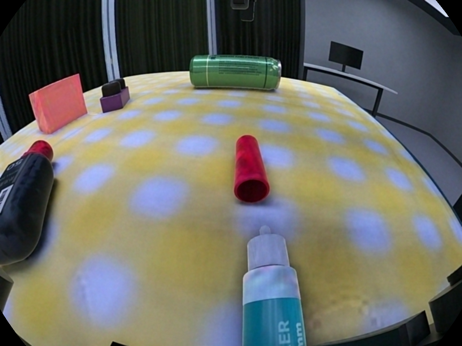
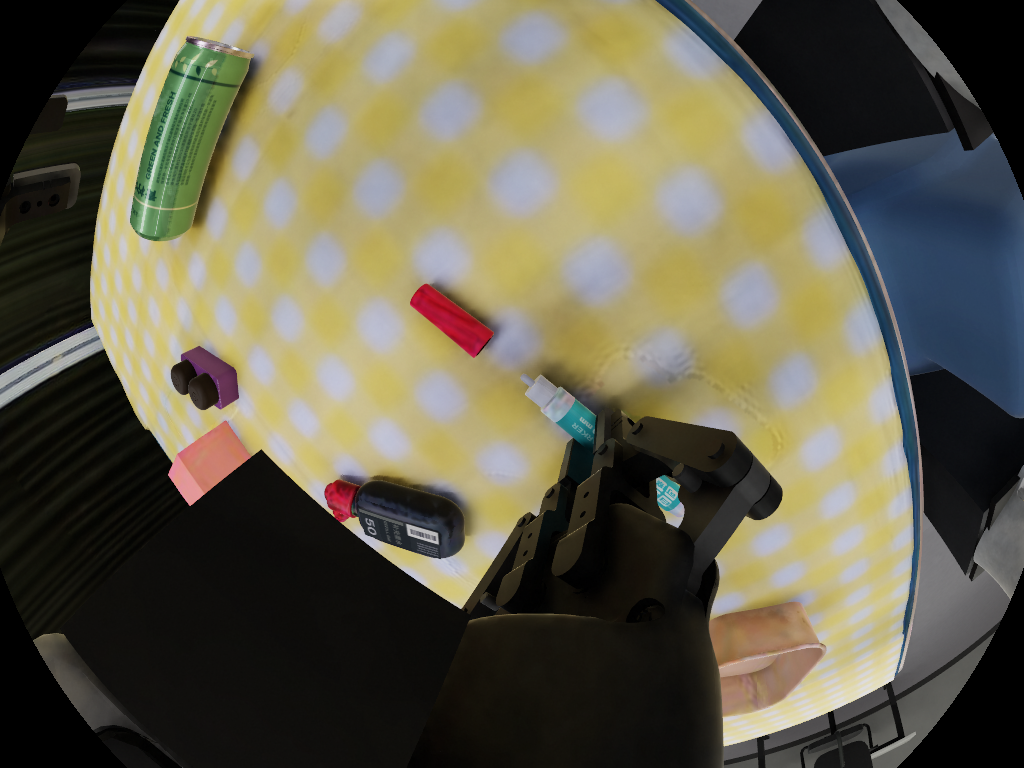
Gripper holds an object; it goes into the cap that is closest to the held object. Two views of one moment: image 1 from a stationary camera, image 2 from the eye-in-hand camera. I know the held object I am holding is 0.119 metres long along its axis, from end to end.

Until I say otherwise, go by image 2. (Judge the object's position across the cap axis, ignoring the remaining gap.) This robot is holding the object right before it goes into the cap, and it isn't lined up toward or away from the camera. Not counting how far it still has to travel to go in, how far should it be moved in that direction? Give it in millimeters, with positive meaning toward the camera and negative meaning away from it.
-5.3 mm
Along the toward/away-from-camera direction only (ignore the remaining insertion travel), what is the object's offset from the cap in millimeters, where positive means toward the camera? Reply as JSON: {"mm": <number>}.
{"mm": 5.3}
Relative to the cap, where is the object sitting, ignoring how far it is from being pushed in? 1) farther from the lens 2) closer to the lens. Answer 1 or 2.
2
